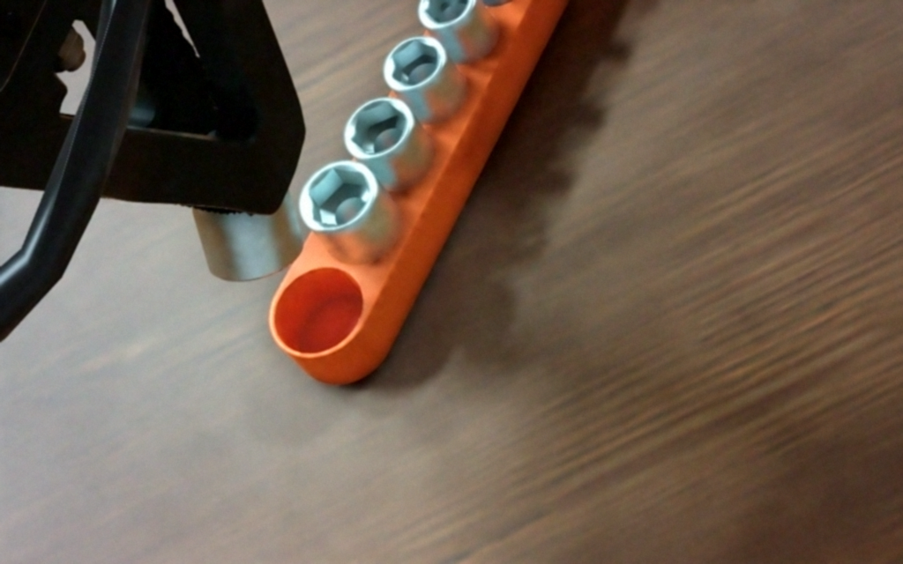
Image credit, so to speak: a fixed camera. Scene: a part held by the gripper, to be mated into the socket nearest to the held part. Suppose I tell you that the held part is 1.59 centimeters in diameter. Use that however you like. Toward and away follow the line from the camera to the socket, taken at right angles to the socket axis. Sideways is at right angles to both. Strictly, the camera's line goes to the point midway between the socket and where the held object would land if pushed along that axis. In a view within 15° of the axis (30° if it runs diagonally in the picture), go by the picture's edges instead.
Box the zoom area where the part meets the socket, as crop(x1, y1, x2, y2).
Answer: crop(140, 180, 370, 410)
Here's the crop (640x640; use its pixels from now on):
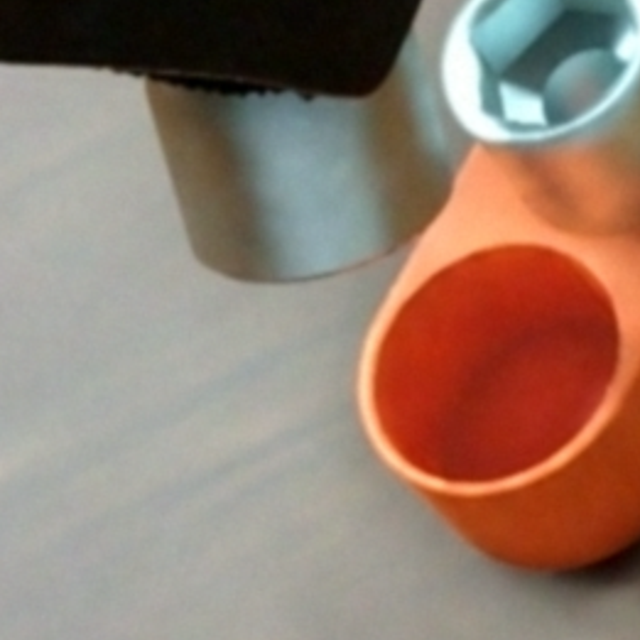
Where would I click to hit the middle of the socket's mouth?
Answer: (495, 362)
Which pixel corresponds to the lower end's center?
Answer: (324, 218)
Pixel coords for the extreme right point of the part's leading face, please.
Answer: (449, 171)
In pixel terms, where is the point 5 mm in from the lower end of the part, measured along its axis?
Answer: (303, 144)
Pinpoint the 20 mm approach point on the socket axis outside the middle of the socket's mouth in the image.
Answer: (359, 208)
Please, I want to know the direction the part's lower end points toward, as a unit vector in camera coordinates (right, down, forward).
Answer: [0.20, 0.86, 0.47]
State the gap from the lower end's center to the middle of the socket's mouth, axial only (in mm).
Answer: 17.7 mm
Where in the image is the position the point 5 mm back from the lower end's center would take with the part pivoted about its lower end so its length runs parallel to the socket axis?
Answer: (288, 178)
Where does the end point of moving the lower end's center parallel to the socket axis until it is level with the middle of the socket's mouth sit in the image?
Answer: (445, 354)
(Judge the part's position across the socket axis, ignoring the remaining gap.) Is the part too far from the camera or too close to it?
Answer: Too far from the camera, by 2.9 mm.
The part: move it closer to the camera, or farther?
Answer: Closer
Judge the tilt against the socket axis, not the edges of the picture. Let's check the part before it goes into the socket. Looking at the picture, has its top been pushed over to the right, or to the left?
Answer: Right
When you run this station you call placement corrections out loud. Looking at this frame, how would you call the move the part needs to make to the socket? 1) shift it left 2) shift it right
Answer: 2
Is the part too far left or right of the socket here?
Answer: left
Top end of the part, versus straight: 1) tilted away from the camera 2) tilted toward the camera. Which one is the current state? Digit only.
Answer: 1
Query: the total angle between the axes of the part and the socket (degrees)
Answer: 32°
